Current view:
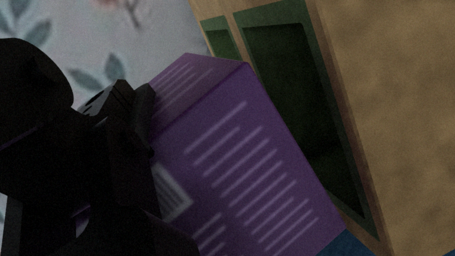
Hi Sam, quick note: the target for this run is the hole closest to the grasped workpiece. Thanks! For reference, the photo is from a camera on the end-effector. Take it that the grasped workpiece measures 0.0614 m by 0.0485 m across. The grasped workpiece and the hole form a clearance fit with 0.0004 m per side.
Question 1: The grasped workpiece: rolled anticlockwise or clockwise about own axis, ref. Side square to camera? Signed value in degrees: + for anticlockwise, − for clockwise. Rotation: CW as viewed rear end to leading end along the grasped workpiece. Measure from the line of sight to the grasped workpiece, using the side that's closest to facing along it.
-30.1
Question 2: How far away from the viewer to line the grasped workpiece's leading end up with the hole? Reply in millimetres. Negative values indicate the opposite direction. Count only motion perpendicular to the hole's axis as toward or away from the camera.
4
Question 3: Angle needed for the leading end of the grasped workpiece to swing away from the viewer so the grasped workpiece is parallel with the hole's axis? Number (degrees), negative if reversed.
-1.8
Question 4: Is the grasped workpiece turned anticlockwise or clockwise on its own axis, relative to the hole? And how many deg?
Clockwise, 4.4°
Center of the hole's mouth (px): (297, 114)
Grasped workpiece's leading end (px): (262, 133)
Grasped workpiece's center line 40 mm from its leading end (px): (167, 213)
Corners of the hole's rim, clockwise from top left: (241, 27), (301, 22), (365, 220), (295, 164)
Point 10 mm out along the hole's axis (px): (271, 128)
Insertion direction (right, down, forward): [0.89, -0.46, 0.03]
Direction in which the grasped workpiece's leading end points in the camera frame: [0.77, -0.64, 0.07]
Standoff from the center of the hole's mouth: 14 mm
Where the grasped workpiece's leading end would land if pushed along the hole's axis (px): (301, 112)
